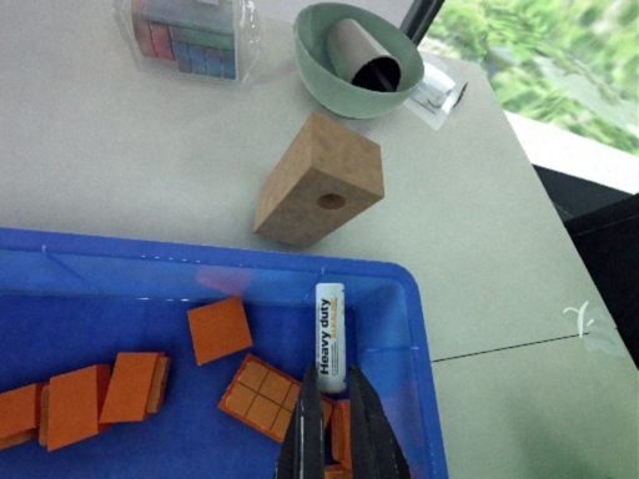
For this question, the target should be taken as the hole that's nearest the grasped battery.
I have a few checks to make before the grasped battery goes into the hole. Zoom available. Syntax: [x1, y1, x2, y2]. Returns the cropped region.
[160, 140, 470, 450]
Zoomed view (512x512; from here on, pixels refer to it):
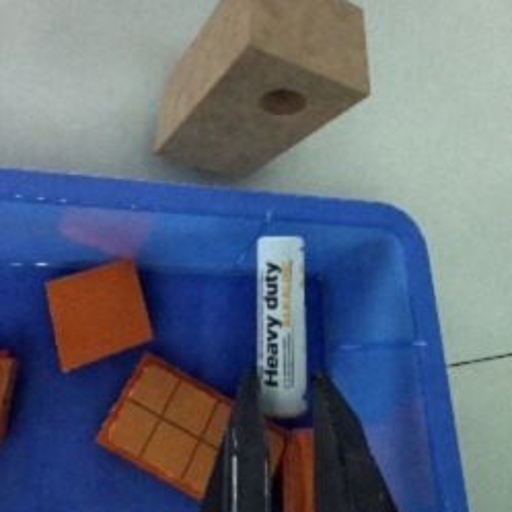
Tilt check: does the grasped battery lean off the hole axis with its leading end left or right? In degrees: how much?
left, 1.4°
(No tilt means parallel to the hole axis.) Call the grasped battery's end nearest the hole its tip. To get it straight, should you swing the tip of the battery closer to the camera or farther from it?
farther
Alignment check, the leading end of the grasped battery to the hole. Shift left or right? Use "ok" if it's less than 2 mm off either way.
ok
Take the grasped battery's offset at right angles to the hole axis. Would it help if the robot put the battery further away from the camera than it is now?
No
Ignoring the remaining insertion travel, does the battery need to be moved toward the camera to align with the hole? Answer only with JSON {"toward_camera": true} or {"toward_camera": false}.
{"toward_camera": true}
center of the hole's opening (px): [282, 102]
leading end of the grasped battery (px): [280, 237]
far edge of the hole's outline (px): [282, 115]
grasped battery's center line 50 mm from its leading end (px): [282, 414]
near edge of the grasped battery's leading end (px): [280, 236]
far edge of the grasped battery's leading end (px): [280, 239]
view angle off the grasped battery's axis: 85.8°
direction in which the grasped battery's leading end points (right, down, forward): [0.00, -0.97, 0.24]
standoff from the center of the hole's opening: 48.5 mm
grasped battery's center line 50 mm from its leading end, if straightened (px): [278, 422]
